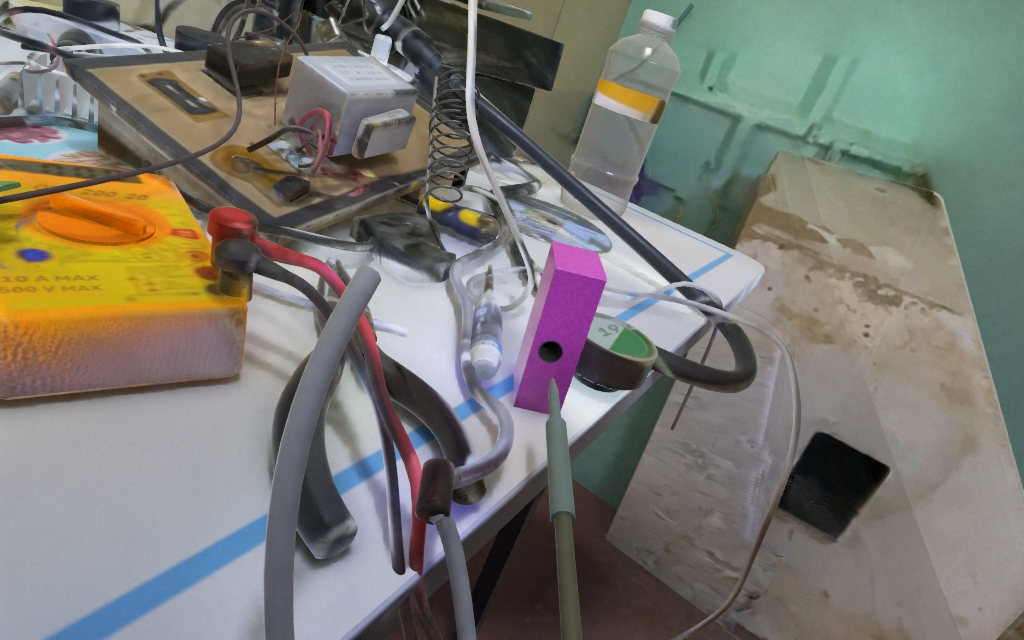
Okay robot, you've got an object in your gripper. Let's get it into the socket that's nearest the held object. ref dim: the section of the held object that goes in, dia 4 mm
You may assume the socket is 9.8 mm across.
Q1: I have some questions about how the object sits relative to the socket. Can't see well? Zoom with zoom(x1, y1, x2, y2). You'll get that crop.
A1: zoom(510, 340, 620, 450)
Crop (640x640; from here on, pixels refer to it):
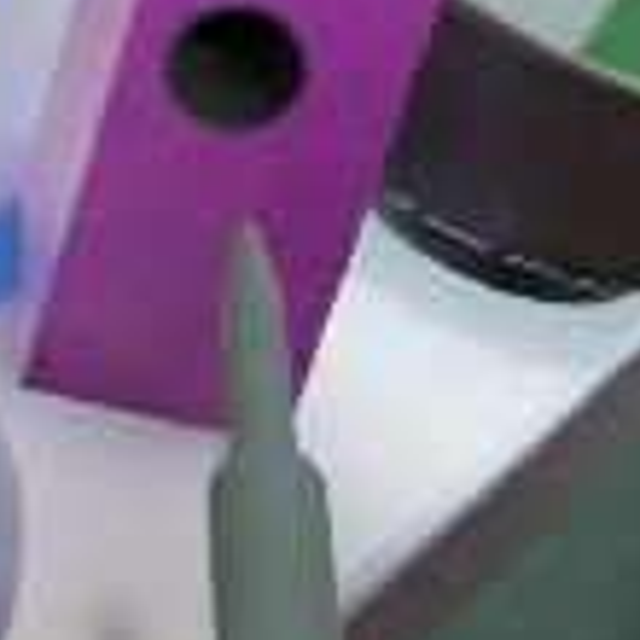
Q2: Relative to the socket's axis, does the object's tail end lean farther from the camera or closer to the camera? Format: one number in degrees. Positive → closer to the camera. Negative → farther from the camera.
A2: -4
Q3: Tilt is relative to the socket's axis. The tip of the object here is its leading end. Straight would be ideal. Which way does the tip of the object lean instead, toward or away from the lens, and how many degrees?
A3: Toward the lens, 4°
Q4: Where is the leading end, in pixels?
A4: (246, 229)
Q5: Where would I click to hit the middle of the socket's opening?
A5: (236, 69)
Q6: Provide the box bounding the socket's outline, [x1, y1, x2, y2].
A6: [170, 10, 302, 126]
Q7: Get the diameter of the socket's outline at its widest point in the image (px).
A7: 133 px
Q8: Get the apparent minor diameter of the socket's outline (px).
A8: 115 px
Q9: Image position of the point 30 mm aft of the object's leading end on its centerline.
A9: (269, 524)
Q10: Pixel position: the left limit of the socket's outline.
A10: (169, 74)
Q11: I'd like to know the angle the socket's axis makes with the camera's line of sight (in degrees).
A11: 29°
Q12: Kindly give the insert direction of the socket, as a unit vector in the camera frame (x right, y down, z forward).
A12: [0.02, -0.44, 0.90]
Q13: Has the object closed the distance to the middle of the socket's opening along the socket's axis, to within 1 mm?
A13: No
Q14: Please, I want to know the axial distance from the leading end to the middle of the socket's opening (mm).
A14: 22 mm
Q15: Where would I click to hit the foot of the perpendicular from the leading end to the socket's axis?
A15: (250, 229)
